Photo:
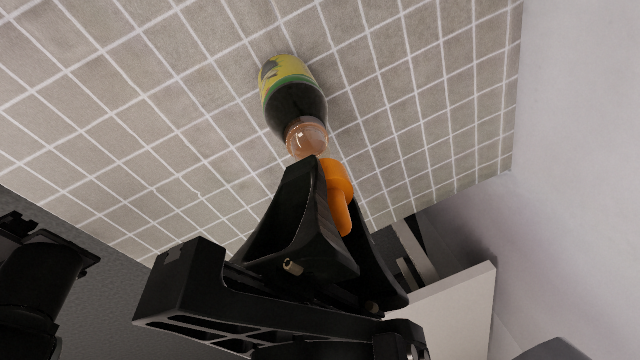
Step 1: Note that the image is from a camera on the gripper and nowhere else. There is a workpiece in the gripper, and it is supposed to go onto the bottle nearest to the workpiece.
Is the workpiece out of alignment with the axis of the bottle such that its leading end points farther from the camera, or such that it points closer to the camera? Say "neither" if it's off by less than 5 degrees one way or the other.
neither
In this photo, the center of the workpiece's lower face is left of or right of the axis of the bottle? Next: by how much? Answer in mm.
0.3 mm right
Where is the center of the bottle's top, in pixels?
(308, 144)
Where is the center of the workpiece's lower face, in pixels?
(321, 178)
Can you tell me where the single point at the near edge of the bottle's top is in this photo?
(302, 129)
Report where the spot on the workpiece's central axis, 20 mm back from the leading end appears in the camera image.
(330, 200)
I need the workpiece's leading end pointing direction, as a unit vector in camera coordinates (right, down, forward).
[-0.24, -0.62, 0.75]
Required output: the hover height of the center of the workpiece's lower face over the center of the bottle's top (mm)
37.8
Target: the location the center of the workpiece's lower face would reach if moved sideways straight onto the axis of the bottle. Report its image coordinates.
(320, 176)
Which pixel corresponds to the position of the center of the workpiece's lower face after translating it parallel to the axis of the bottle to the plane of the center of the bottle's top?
(309, 146)
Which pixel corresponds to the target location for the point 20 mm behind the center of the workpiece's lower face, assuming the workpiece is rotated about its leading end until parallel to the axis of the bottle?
(329, 200)
